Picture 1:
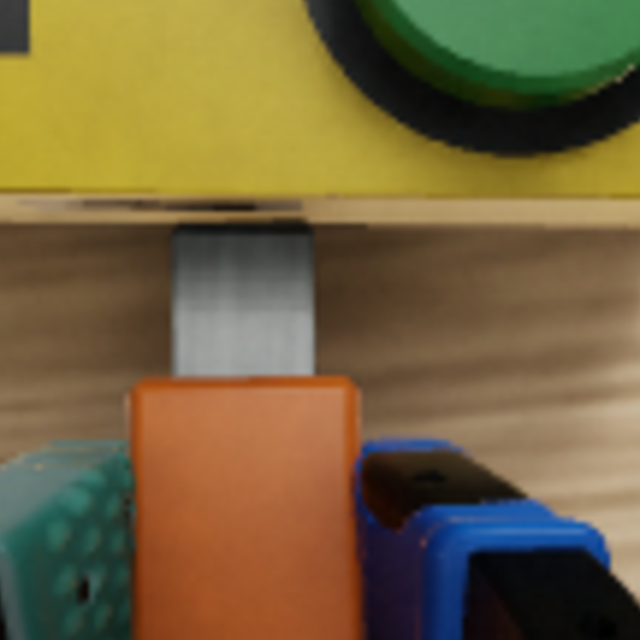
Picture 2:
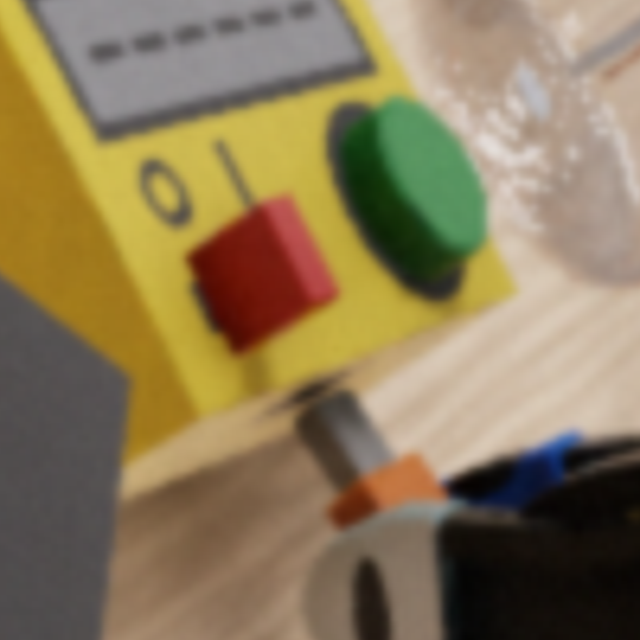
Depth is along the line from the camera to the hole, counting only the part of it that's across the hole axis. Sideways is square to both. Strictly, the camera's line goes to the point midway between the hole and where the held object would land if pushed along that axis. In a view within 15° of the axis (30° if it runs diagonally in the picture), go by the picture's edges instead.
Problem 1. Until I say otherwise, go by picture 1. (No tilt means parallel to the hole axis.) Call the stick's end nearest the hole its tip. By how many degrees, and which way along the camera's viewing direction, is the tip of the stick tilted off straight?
10° away from the camera
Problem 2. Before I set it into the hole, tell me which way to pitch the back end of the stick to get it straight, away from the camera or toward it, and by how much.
Away from the camera by 10°
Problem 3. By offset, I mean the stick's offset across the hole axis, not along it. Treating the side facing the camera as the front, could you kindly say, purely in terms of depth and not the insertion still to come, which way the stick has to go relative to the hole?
Toward the front
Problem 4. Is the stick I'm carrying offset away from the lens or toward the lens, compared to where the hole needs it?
It's offset away from the lens.
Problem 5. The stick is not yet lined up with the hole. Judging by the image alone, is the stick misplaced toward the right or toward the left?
Toward the right
